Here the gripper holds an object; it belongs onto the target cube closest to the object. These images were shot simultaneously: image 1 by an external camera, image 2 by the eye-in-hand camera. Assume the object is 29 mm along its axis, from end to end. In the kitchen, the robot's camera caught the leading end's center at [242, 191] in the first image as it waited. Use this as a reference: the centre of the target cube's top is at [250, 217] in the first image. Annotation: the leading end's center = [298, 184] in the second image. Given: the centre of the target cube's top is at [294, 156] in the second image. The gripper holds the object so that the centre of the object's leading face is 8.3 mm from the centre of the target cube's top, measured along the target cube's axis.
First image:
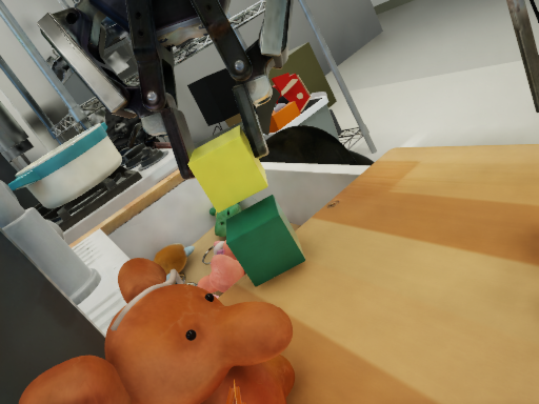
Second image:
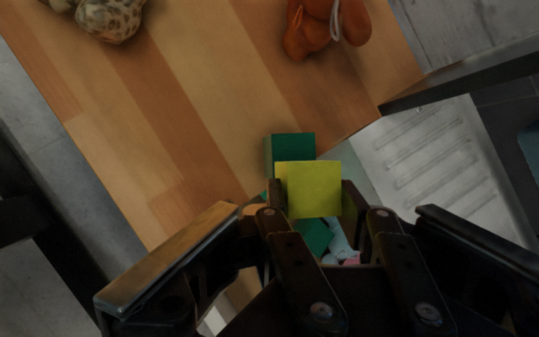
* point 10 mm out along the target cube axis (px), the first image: [240, 201]
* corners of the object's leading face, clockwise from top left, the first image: [220, 194], [265, 170], [268, 187], [217, 213]
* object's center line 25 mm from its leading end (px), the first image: [219, 150]
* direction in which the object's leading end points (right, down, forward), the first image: [0.46, 0.82, 0.34]
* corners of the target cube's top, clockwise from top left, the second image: [270, 133], [315, 131], [317, 177], [273, 180]
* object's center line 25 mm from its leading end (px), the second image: [312, 189]
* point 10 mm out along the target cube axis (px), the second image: [299, 155]
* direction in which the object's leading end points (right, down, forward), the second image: [-0.20, -0.04, 0.98]
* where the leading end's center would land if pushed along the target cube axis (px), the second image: [294, 183]
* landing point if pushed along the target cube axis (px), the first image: [250, 203]
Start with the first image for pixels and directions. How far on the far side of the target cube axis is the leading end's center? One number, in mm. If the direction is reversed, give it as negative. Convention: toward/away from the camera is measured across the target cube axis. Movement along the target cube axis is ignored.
17.1
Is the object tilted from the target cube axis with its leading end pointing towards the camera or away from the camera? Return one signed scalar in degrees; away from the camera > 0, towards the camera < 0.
-1
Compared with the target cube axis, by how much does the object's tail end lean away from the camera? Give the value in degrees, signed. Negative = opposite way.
1
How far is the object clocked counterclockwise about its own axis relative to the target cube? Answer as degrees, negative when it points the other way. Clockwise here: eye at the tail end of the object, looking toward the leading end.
-1
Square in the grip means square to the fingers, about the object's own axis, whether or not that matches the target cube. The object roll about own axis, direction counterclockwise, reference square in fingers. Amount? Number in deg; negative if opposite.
2
